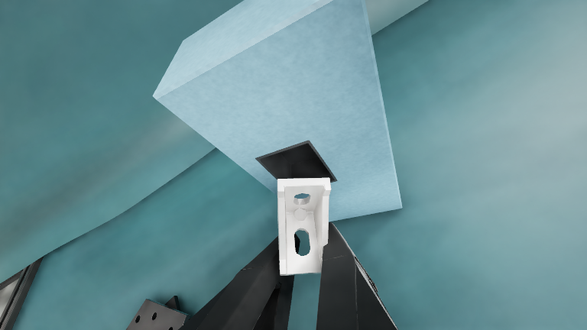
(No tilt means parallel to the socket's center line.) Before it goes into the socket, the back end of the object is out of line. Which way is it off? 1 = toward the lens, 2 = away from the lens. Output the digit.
2
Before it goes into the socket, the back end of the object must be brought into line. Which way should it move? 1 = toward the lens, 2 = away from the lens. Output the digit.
1
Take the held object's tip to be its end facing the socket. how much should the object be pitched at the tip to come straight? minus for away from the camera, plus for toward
-2°
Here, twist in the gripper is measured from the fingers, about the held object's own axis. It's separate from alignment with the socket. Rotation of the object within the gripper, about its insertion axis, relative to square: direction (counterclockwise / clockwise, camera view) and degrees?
clockwise, 29°
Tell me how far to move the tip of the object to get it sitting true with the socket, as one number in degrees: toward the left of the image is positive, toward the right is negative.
-2°
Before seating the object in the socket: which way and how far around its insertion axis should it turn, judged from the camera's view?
counterclockwise 28°
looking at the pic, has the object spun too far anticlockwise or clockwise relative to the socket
clockwise
